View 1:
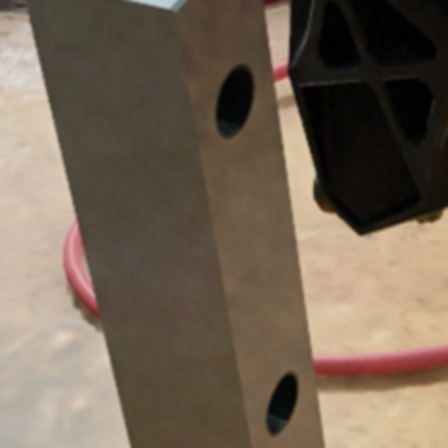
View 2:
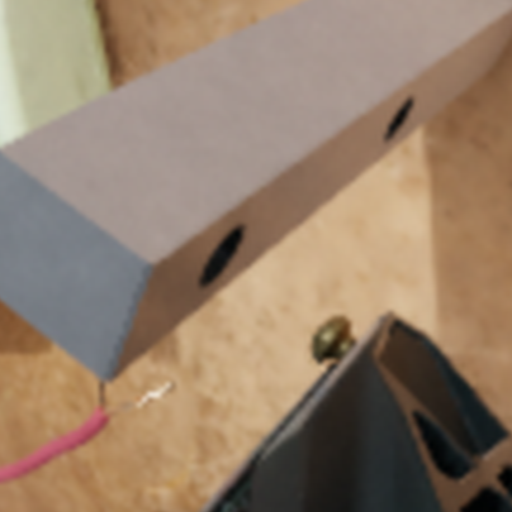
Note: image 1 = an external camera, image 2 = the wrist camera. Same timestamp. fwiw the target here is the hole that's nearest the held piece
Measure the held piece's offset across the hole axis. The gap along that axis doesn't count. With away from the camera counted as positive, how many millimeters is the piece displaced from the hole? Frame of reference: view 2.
5.9 mm
